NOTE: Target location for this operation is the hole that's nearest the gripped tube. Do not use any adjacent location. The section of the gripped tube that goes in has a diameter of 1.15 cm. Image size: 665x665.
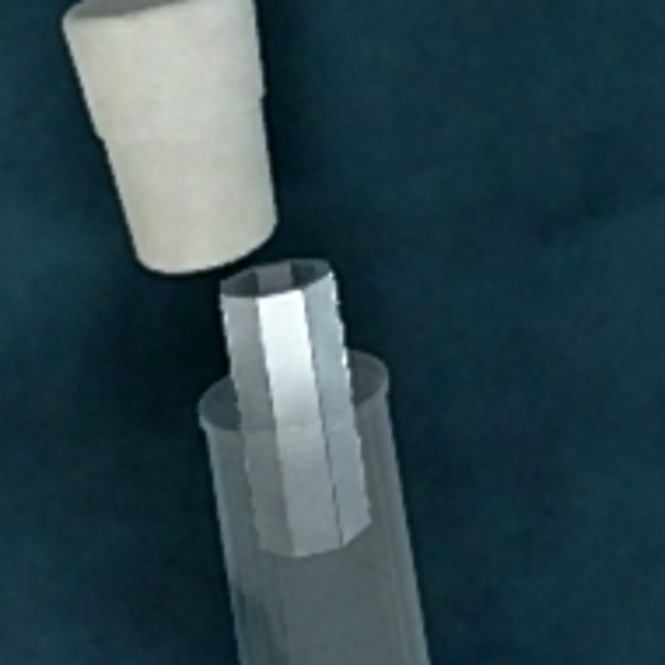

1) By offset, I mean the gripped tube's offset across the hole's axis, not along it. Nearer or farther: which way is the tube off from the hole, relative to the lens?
Nearer
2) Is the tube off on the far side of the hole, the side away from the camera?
No
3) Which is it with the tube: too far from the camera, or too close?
Too close to the camera, 2.4 mm.
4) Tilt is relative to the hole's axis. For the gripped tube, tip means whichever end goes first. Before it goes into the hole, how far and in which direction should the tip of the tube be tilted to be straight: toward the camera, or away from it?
8° toward the camera
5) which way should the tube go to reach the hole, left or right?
left
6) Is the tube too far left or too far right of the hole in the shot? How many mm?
Right, 6.0 mm
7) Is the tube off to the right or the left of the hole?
It's off to the right.
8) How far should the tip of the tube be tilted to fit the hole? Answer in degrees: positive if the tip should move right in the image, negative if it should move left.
-3°
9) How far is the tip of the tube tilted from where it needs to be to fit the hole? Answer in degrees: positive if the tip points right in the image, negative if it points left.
+3°
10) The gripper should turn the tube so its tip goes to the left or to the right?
So the tip goes to the left.
